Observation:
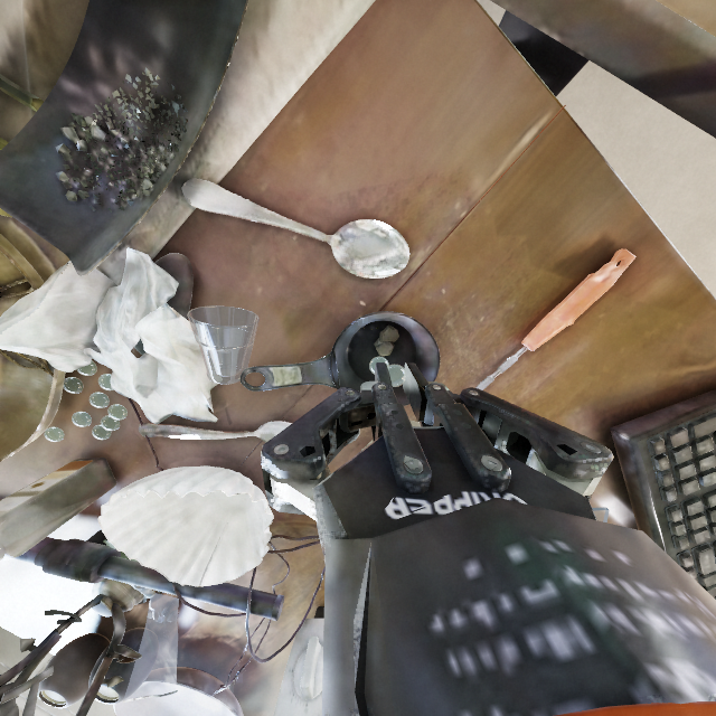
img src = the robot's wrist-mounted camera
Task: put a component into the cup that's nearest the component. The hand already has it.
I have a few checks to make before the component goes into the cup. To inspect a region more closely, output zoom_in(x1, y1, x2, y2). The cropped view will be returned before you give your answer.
zoom_in(330, 290, 540, 500)
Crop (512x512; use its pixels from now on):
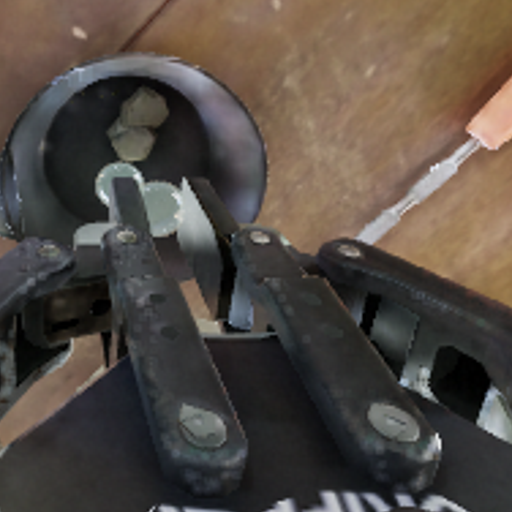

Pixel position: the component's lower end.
[154, 203]

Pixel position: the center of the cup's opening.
[132, 183]

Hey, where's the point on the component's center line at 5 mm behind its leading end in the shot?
[156, 212]

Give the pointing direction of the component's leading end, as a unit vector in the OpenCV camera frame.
[-0.01, -0.48, 0.88]

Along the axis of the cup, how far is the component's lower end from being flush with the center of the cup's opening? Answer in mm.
Hard to tell from this far: about 0 to 18 mm. A closer look would settle it.

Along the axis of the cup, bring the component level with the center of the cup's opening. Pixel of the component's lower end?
[151, 194]

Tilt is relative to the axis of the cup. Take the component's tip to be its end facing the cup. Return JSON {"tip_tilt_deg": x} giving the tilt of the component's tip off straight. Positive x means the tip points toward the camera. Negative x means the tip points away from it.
{"tip_tilt_deg": 14}

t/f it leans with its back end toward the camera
false

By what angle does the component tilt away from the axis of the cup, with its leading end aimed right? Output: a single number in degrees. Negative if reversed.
-1

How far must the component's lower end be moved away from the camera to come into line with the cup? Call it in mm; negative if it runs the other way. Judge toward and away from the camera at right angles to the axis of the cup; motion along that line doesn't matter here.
-5

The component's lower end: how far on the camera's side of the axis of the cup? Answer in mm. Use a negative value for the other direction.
-5
